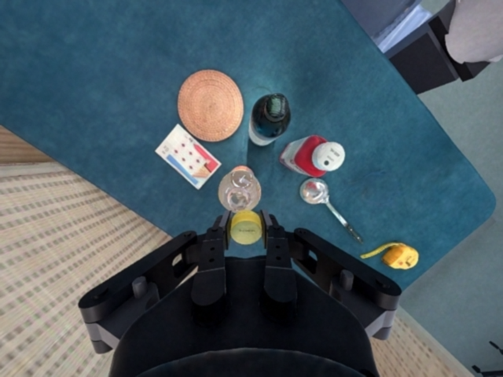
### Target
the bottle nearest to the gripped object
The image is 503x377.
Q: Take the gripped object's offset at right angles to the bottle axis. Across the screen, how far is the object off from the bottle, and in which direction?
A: 10.8 mm to the right

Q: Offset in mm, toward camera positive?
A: -12.2 mm

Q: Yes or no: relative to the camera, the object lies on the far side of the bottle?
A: Yes

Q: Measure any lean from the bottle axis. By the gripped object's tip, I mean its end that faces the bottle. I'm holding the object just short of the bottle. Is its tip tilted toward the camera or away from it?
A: Toward the camera.

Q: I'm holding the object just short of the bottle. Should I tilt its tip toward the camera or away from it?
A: Away from the camera.
